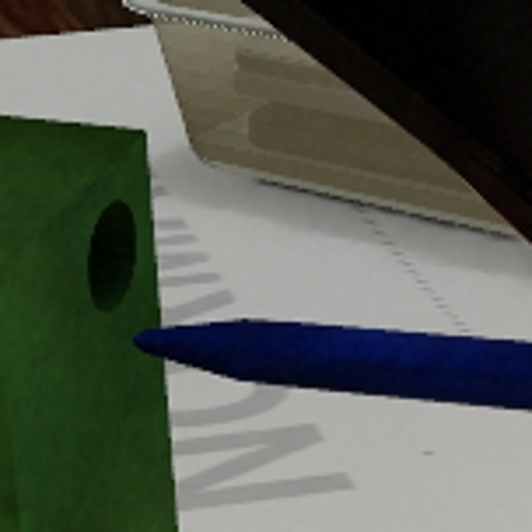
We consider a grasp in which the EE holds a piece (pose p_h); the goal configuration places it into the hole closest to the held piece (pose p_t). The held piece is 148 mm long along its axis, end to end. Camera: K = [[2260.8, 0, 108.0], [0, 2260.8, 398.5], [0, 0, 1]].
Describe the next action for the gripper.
Swing the piece's rear end 3 degrees toward the bottom of the picture and 9 degrees to the far side, pivoting on its leading end. Shift the piece 8.0 mm toward the top of the picture. Then push it straight in.
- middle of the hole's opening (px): [112, 256]
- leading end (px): [135, 340]
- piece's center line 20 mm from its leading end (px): [311, 356]
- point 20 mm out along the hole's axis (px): [298, 280]
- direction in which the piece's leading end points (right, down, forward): [-0.83, -0.09, 0.54]

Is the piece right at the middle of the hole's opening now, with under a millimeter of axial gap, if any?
no
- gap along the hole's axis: 4.0 mm
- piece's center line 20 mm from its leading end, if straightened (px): [323, 366]
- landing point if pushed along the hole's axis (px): [99, 335]
